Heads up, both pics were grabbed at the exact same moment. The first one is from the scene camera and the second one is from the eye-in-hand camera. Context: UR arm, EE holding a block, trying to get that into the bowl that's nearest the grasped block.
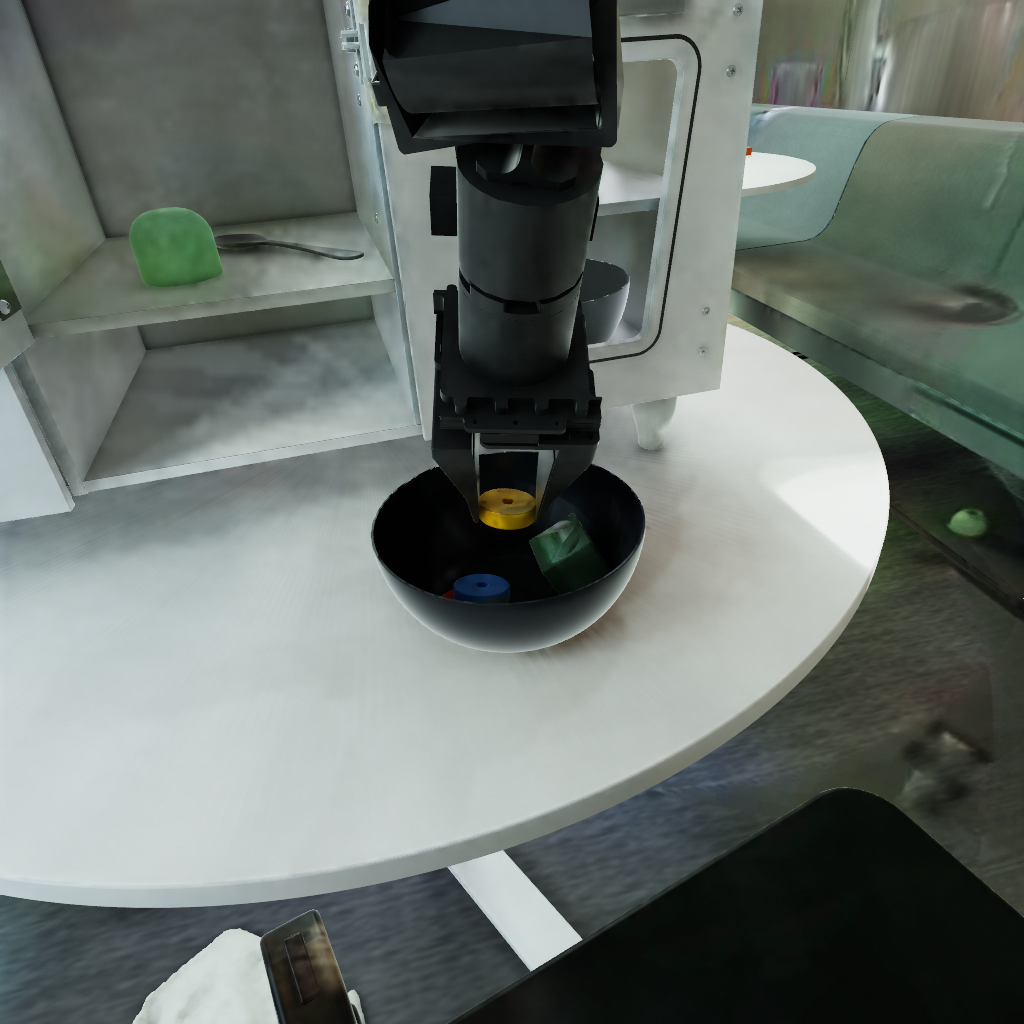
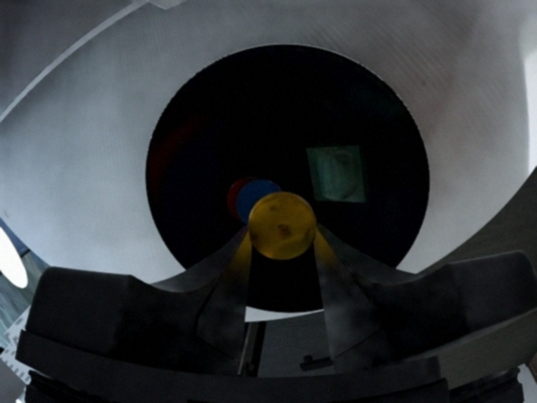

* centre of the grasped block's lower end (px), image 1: [506, 515]
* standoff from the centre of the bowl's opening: 5.3 mm
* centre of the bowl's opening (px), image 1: [507, 515]
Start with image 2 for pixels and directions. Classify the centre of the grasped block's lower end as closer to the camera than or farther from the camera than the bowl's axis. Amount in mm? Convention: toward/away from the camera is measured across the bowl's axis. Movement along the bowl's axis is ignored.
8.3 mm farther
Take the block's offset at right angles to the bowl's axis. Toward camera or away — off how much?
8.3 mm away from the camera.
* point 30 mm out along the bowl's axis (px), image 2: [278, 231]
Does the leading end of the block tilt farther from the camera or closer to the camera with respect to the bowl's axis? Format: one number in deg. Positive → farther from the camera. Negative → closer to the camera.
5
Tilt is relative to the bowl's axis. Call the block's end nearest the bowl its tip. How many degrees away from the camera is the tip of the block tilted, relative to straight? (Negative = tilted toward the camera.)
5°
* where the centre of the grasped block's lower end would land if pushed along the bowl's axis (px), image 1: [507, 522]
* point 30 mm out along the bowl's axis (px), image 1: [504, 474]
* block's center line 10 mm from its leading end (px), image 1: [507, 501]
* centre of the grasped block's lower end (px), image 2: [281, 222]
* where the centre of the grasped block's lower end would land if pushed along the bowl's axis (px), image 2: [282, 218]
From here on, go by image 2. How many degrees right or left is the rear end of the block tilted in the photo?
6° right.
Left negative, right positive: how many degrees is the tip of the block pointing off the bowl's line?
-6°
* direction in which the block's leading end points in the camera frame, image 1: [-0.07, 0.88, 0.48]
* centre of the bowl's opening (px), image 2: [283, 205]
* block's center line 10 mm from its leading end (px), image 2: [282, 230]
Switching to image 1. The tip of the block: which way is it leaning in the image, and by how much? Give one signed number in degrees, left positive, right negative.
7°
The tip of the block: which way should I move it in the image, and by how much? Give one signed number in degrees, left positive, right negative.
-7°
